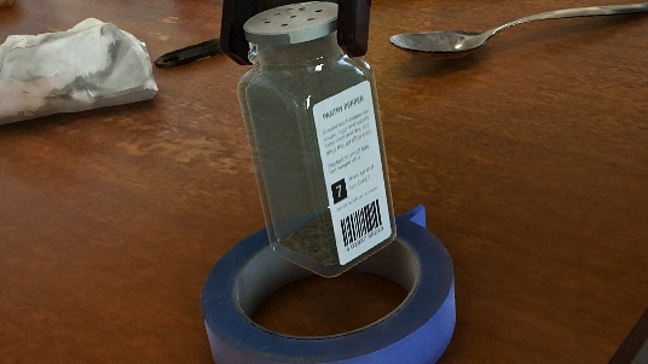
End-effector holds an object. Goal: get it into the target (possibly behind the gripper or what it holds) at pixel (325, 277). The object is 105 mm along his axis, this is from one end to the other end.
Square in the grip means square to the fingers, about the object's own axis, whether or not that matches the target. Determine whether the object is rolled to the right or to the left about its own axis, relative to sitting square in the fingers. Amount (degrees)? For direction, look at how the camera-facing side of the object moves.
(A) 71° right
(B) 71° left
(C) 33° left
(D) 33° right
C

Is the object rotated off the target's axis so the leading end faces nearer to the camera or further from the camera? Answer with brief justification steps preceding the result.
If it were straight, the object would be seen about 55° from end-on
It's seen about 61° from end-on
Its top leans 61 - 55 = 6° further from the camera, so its leading end points nearer to the camera
Final answer: nearer

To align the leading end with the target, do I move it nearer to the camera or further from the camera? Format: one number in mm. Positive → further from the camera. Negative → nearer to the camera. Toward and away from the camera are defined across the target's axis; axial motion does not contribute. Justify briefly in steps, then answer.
Leading end at [334, 246], target at [325, 277]
Gap along the axis ≈ 3.5 mm
Pushed straight in, it lands at [335, 252]
Its miss has a component of 22.2 px further from the camera
Scale that way ≈ 1.35 px/mm
Offset = 22.2 / 1.35 = 16.4 mm
Final answer: -16.4

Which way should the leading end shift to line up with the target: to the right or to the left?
left

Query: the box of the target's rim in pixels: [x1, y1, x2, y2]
[236, 226, 415, 336]

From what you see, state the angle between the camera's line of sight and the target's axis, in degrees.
54
